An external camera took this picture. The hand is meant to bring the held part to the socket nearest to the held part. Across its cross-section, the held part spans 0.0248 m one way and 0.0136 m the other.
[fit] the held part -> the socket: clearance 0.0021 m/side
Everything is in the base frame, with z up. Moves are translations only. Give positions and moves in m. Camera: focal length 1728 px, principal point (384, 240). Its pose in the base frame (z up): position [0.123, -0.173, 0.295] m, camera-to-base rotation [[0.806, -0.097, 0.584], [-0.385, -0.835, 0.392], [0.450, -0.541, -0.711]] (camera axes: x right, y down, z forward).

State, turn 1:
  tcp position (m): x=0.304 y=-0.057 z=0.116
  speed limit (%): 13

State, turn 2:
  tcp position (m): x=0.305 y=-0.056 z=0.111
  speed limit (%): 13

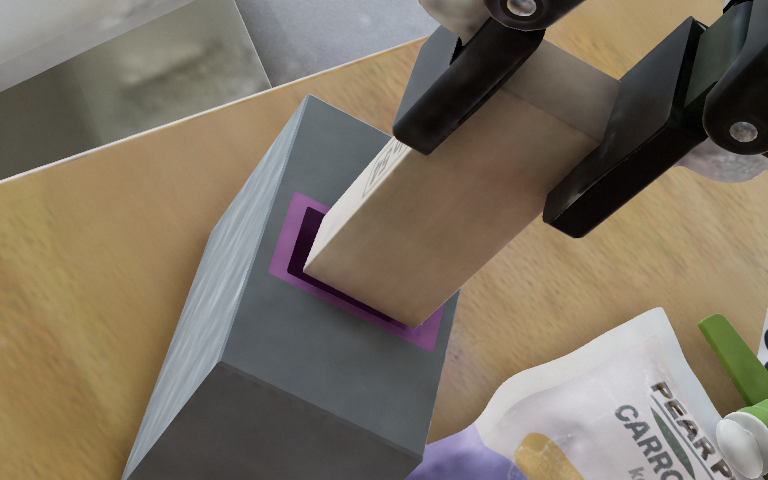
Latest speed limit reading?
13%
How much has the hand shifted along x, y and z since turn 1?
x=0.001 y=0.001 z=-0.005
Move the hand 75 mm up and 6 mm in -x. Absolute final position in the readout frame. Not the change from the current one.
x=0.299 y=-0.056 z=0.186
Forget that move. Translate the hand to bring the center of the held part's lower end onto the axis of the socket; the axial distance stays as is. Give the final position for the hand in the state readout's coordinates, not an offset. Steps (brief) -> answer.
Now at x=0.305 y=-0.056 z=0.111
Move by x=0.001 y=0.002 z=0.000
x: 0.305 + 0.001 = 0.306
y: -0.056 + 0.002 = -0.054
z: 0.111 + 0.000 = 0.111
Answer: x=0.306 y=-0.054 z=0.111
